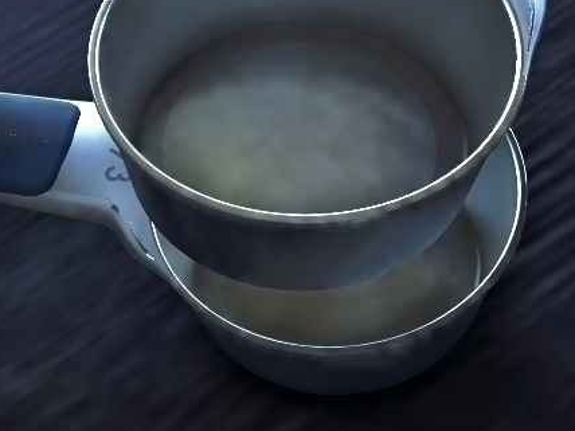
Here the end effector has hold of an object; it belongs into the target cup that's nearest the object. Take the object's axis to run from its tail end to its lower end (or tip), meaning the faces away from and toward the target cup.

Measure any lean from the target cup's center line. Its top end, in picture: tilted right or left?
right
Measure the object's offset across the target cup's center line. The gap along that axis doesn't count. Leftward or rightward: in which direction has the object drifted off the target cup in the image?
Leftward
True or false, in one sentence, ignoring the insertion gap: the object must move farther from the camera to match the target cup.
True, it must move farther from the camera.
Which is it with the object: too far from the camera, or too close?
Too close to the camera, 2.5 mm.
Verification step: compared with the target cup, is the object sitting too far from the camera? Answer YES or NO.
NO
